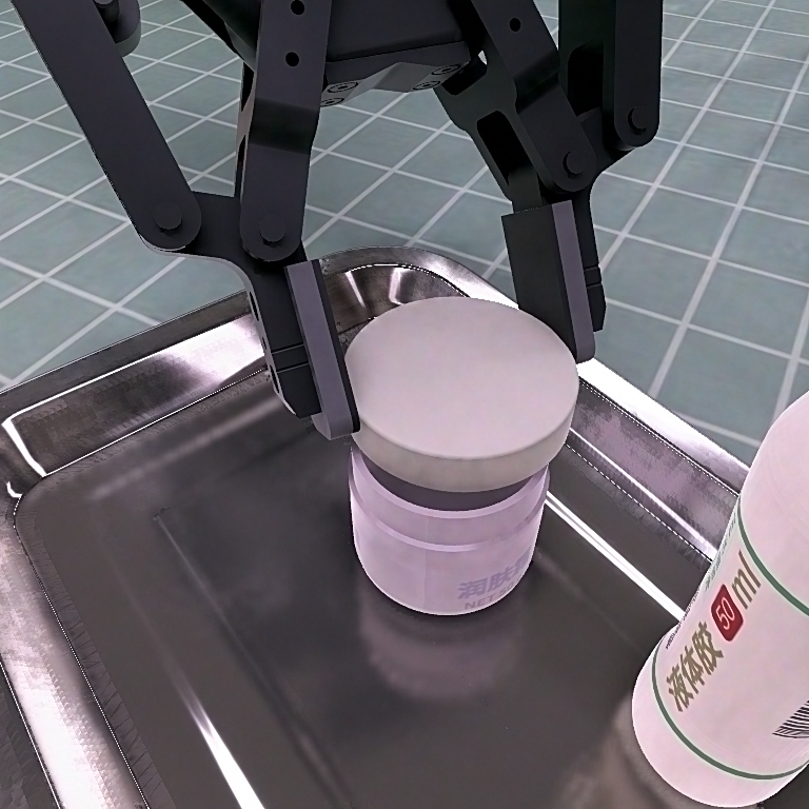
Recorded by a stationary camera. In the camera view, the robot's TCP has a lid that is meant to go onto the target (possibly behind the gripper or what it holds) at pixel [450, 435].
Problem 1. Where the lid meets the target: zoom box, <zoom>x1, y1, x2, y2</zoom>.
<zoom>220, 320, 570, 670</zoom>
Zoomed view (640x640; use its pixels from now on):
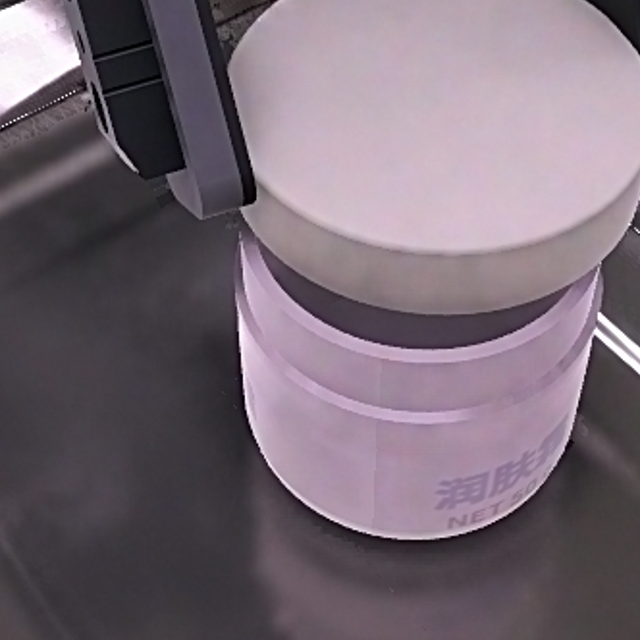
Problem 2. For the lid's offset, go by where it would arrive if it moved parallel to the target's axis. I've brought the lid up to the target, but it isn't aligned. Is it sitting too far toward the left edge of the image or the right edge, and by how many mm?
The right edge, 1 mm
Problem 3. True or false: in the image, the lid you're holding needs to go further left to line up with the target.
True
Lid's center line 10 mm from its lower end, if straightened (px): (438, 94)
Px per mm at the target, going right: 8.1
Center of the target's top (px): (421, 211)
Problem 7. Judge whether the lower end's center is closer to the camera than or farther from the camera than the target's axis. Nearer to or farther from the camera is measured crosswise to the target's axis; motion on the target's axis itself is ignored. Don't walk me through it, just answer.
Farther
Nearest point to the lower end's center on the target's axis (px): (421, 205)
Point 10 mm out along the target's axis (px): (425, 155)
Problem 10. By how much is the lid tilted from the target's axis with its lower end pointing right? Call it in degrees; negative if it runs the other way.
0
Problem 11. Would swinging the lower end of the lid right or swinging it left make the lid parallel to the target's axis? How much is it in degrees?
0°
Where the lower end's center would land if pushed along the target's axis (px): (433, 158)
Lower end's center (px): (433, 151)
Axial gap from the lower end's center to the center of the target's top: 1 mm
